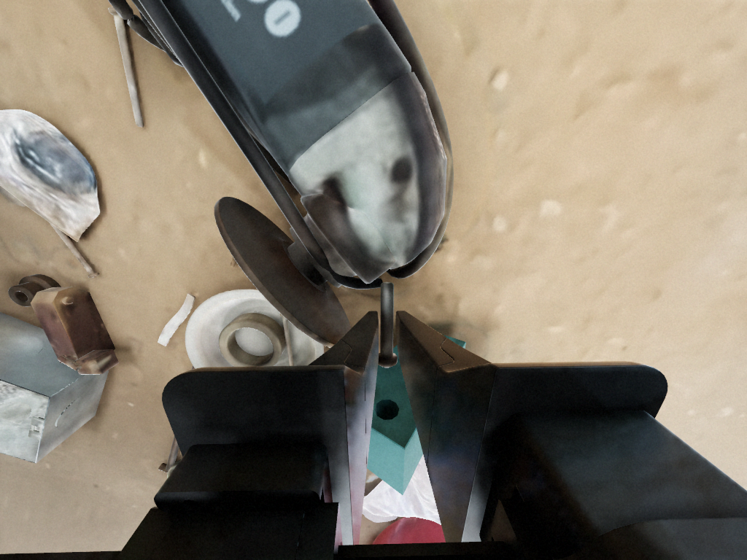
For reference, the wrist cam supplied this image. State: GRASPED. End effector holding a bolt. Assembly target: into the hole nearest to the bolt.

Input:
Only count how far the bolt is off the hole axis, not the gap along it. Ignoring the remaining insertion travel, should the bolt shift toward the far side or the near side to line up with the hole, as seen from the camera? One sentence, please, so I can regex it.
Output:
It should shift toward the far side.
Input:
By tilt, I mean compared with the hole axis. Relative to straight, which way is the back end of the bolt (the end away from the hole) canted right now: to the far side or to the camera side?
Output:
Far side
